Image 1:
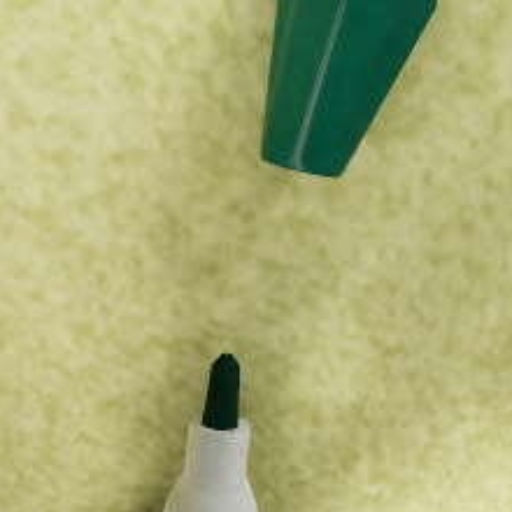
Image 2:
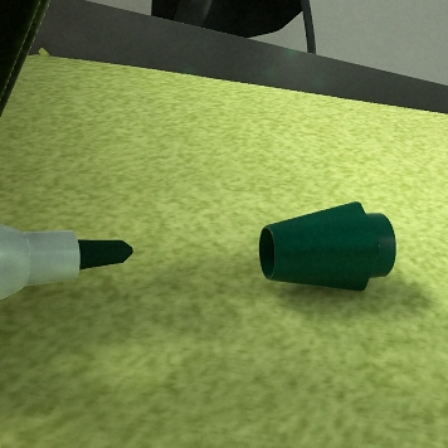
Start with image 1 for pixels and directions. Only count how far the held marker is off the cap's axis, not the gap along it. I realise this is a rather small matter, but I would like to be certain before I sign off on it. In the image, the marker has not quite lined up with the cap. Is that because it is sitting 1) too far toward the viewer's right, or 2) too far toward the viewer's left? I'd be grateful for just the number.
2
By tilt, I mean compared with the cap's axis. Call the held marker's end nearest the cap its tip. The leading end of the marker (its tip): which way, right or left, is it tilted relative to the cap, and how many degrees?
Left, 11°
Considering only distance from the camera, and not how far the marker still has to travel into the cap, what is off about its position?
It is too close to the camera
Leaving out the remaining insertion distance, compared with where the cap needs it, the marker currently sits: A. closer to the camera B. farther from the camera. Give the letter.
A
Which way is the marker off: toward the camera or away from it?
Toward the camera, 2.2 mm.
